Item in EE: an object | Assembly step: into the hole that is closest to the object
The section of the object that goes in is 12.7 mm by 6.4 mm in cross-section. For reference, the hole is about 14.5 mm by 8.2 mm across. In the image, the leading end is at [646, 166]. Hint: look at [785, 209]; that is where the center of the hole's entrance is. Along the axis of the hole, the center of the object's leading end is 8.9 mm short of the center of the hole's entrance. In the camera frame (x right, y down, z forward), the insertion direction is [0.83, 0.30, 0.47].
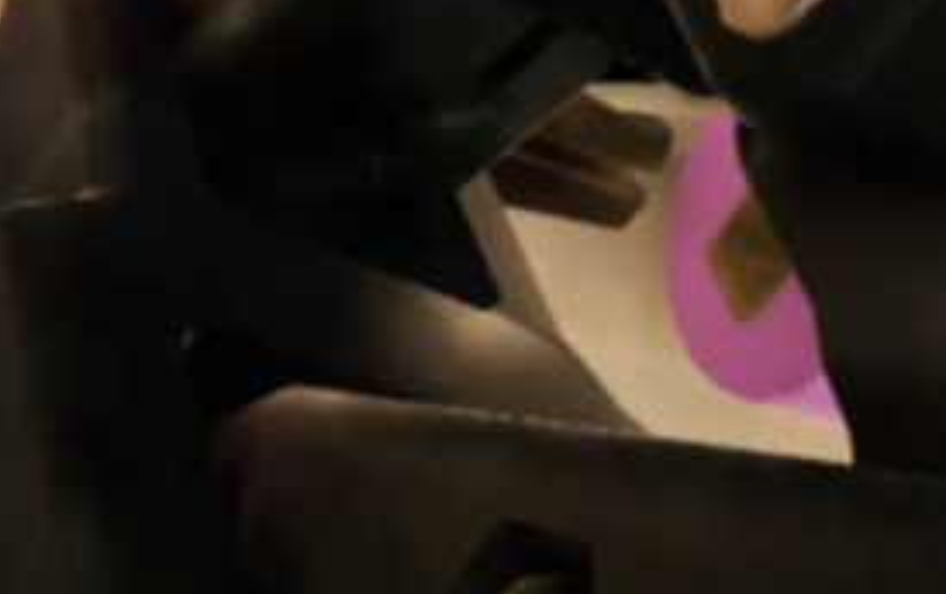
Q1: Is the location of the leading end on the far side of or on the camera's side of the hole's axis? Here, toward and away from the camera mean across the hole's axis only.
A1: far side
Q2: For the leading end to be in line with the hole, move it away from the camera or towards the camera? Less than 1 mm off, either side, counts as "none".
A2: towards
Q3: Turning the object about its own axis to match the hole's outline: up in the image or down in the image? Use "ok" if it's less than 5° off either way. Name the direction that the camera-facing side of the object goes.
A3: ok
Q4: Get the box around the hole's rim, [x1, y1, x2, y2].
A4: [718, 107, 853, 306]
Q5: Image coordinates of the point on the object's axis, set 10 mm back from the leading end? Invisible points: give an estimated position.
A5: [536, 130]
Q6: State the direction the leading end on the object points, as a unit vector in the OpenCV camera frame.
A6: [0.83, 0.31, 0.46]
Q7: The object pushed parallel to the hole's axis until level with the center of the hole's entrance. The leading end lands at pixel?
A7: [739, 196]
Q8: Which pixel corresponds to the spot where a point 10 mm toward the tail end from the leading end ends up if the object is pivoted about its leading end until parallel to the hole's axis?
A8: [537, 130]
